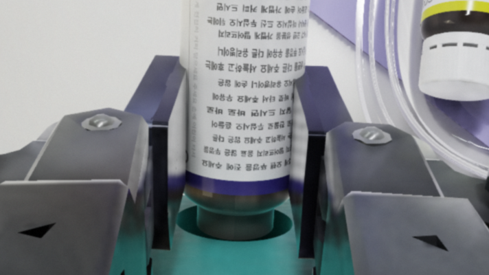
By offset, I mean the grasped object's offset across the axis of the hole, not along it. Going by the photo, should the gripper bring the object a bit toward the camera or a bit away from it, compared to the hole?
A bit away from the camera, 4.8 mm.

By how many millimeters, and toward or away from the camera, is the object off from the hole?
4.8 mm toward the camera.

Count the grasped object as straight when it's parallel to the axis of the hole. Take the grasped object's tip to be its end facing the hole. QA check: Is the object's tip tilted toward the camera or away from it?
The tip is tilted 4.5° away from the camera.
